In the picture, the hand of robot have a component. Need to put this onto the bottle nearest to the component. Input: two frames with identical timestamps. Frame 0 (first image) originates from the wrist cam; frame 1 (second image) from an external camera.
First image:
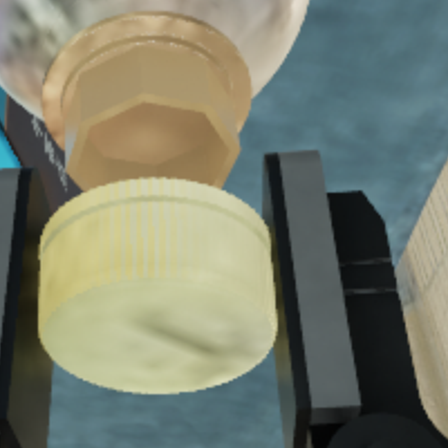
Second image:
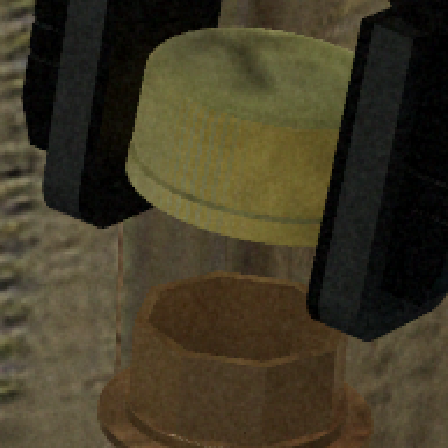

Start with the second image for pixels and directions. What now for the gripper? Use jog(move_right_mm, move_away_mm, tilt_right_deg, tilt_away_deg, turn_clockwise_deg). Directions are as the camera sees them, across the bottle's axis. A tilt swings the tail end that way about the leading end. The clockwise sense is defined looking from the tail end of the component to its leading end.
jog(-0.8, -0.1, -5, -2, 0)
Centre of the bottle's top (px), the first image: (152, 160)
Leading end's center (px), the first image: (155, 250)
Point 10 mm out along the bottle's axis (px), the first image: (156, 212)
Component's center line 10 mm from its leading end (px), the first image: (155, 315)
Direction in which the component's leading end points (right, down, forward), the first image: [0.01, -0.83, 0.56]
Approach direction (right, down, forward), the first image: [-0.05, -0.78, 0.63]
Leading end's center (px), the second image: (258, 189)
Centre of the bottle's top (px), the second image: (241, 318)
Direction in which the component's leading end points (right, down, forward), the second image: [-0.14, 0.91, 0.39]
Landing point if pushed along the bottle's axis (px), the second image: (248, 318)
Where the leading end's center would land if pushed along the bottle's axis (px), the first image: (148, 163)

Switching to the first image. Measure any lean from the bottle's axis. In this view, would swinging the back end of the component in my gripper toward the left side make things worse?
Yes
